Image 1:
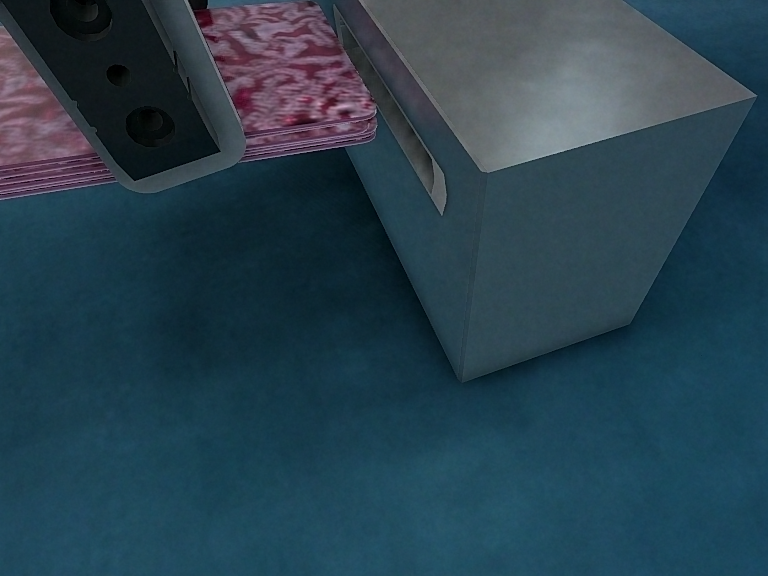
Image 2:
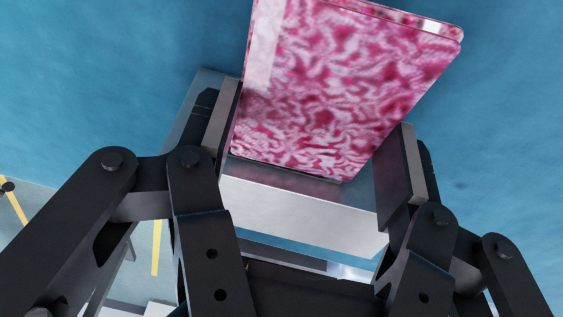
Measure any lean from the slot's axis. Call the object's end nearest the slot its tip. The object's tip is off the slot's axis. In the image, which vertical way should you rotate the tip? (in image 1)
Up

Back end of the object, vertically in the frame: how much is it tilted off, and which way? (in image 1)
5.9°, up

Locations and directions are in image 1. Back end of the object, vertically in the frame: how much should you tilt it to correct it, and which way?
5.9°, down

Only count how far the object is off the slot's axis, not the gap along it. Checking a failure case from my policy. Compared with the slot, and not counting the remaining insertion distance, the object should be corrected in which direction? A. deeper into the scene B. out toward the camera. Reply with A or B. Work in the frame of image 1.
B

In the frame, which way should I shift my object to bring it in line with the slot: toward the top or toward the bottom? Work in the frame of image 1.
bottom

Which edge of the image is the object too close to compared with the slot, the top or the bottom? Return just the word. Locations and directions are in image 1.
top

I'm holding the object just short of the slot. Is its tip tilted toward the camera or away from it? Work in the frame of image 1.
Away from the camera.

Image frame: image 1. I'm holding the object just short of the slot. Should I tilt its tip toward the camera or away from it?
Toward the camera.

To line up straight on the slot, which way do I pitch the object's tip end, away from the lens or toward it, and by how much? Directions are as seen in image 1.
Toward the lens, 2.1°
